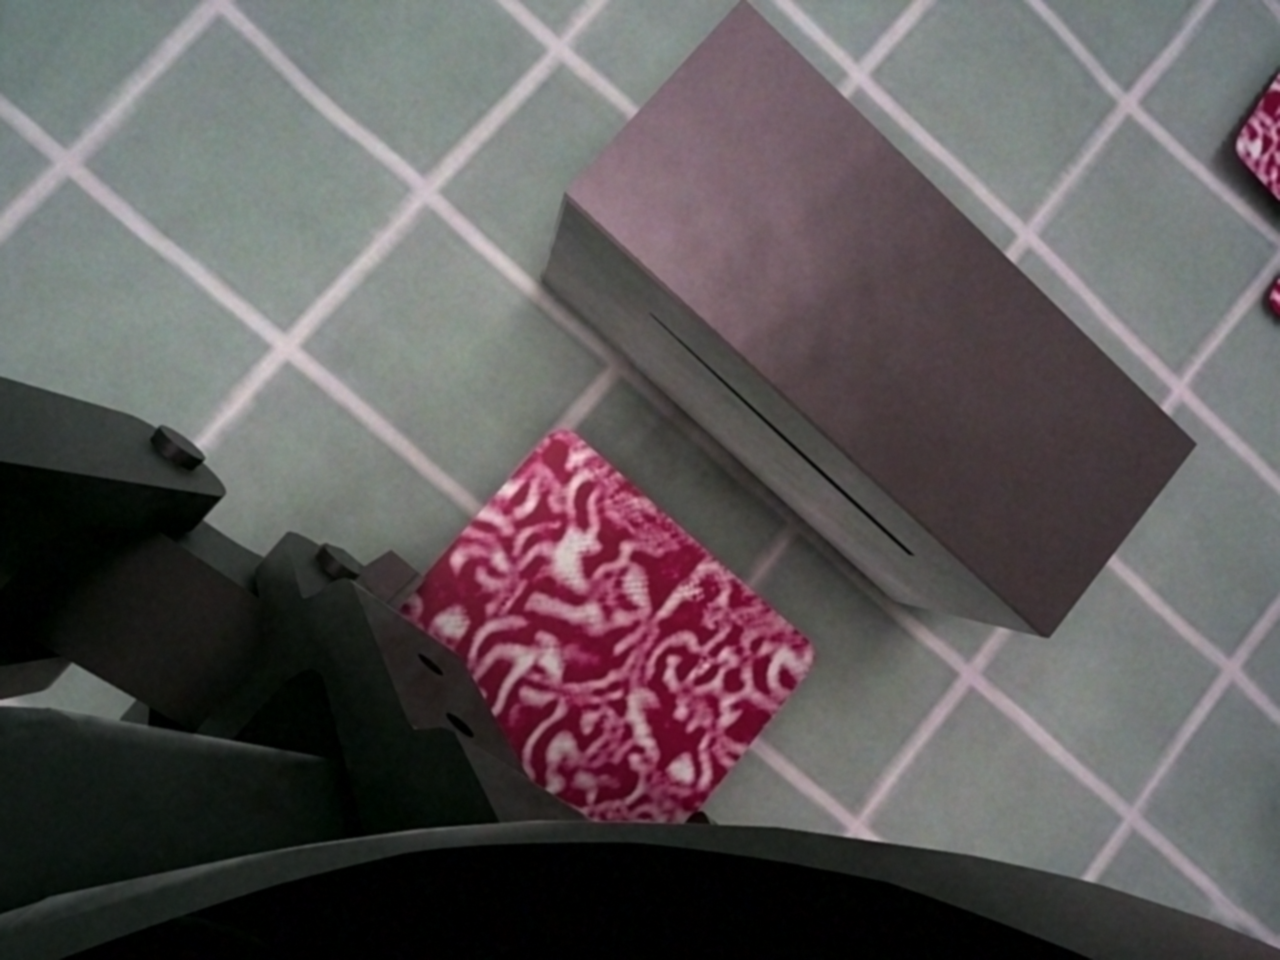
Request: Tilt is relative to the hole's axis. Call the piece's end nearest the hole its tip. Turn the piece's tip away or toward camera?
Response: toward
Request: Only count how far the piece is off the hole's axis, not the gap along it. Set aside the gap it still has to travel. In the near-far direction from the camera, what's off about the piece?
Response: It's too far from the camera.
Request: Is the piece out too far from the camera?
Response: Yes
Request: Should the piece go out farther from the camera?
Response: No
